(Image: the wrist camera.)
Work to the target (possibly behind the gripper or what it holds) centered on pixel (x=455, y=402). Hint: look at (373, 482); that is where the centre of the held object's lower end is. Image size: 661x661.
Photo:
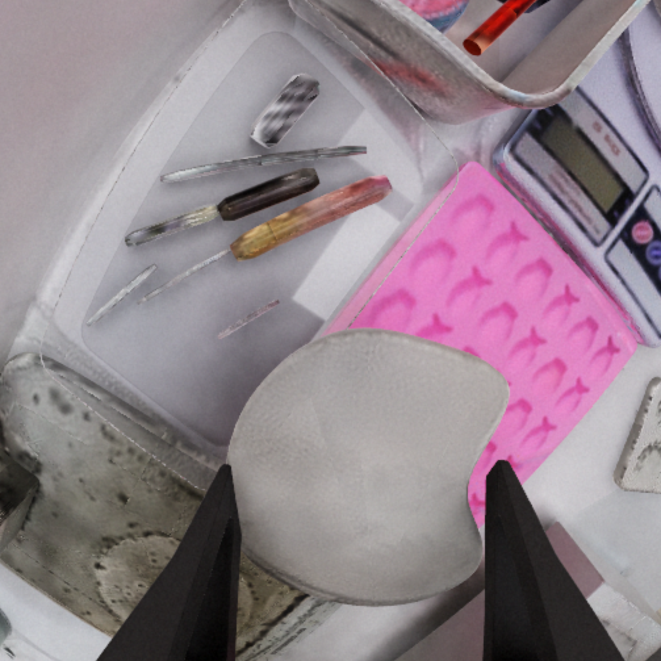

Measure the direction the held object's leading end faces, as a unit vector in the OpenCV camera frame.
[0.10, -0.39, 0.92]
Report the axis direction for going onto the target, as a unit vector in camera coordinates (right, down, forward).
[-0.05, -0.37, 0.93]
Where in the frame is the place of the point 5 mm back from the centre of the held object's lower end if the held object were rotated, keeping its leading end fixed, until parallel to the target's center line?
(376, 492)
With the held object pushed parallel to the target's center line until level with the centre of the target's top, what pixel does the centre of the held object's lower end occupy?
(344, 391)
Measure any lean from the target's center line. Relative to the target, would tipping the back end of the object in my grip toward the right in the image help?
Yes
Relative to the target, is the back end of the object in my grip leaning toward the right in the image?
No
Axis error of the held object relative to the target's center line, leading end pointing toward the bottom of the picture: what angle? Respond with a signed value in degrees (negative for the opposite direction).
-1
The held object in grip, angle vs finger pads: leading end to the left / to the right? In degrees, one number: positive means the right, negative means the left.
1
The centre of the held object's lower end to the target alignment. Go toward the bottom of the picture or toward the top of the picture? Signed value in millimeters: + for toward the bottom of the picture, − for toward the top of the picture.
6.6
